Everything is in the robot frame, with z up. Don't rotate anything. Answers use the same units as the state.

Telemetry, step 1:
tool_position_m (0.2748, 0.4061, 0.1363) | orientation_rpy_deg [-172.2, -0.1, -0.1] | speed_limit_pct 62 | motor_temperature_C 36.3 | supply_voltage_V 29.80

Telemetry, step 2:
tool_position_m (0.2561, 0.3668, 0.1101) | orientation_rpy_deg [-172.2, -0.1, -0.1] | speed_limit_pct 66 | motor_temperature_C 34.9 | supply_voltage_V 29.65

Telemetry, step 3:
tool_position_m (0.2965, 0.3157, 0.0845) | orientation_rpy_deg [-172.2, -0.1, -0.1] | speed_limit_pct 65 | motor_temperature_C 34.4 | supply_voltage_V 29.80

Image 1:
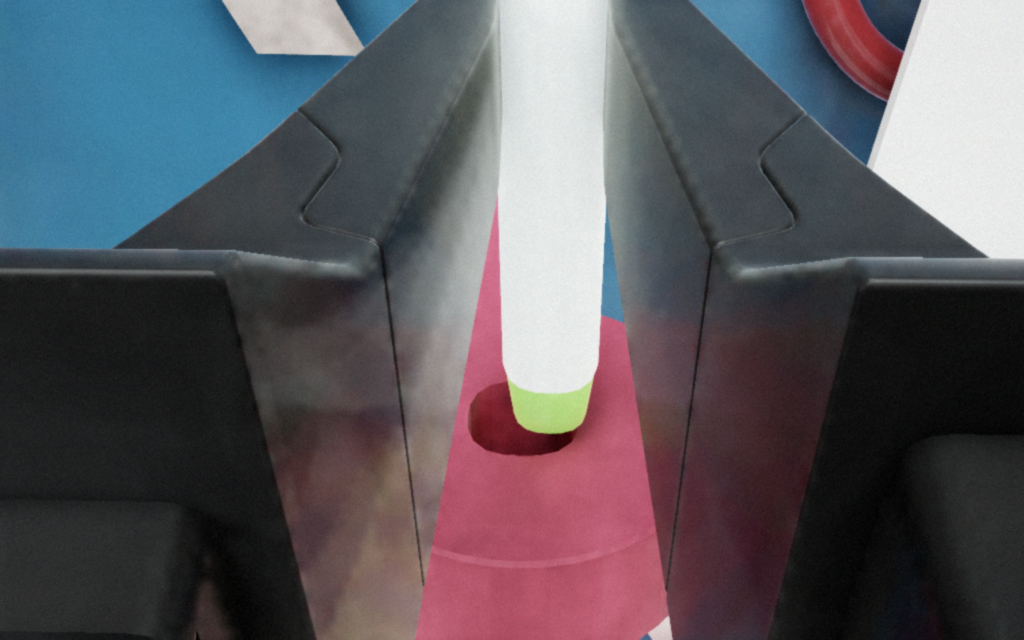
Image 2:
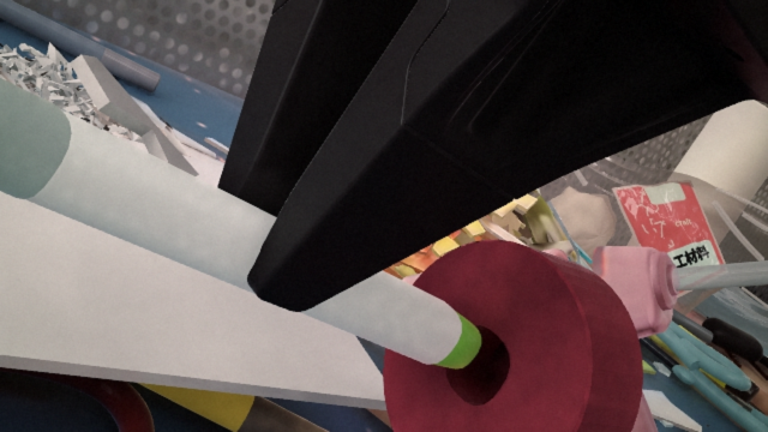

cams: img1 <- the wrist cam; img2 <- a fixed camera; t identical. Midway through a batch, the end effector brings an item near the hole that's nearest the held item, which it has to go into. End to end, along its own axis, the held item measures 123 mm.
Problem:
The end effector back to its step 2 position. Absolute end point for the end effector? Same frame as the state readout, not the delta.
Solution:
(0.2561, 0.3668, 0.1101)

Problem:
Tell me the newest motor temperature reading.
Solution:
34.4 C
